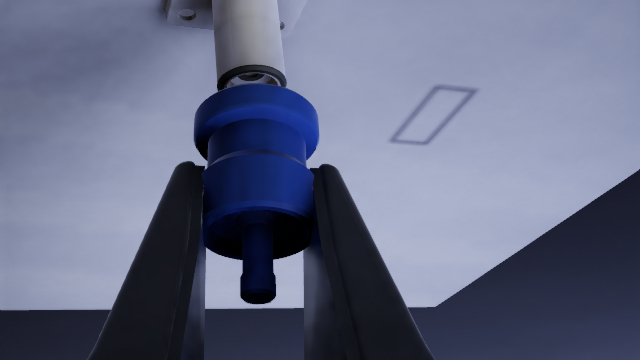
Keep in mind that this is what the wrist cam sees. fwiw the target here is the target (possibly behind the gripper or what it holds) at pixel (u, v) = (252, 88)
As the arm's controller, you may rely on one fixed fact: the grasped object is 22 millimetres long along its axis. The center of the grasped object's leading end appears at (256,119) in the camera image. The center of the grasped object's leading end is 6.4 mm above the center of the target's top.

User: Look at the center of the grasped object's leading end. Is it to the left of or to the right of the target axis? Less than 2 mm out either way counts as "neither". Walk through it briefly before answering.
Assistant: Leading end at (256,119), target at (252,88)
Gap along the axis ≈ 6.4 mm
Pushed straight on, it lands at (252,73)
Its miss has a component of 1.7 px right
Scale that way ≈ 8.45 px/mm
Offset = 1.7 / 8.45 = 0.2 mm
Answer: neither
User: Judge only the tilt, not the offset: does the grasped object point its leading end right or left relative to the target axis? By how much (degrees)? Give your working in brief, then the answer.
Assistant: Leading end at (256,119)
20 mm back along its center line: (258,282)
If it were straight, that would be at (271,288)
The difference has a component of 13.0 px left
At about 9.99 px/mm, that's 13.0 / 9.99 = 1.3 mm
Its back end leans asin(1.3 / 20) = 4° that way, so its leading end points right
Answer: 4° right
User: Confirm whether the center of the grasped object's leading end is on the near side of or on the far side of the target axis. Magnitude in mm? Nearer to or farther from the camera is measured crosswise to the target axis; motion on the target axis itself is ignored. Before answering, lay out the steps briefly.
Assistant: Leading end at (256,119), target at (252,88)
Gap along the axis ≈ 6.4 mm
Pushed straight on, it lands at (252,73)
Its miss has a component of 15.4 px to the near side
Scale that way ≈ 4.72 px/mm
Offset = 15.4 / 4.72 = 3.3 mm
Answer: 3.3 mm to the near side
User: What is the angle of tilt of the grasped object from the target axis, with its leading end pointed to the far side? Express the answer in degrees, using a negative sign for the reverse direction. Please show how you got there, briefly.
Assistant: If it were straight, the grasped object would be seen about 59° from end-on
It's seen about 54° from end-on
Its back end leans 59 - 54 = 5° to the near side, so its leading end points to the far side
Answer: 5
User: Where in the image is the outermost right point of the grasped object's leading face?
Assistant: (318,118)
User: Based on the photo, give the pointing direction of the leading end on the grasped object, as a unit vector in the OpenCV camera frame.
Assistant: [-0.05, -0.85, 0.53]
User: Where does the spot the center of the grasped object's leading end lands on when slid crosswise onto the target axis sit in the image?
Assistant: (256,134)
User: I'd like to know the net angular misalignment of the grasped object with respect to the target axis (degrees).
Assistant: 7
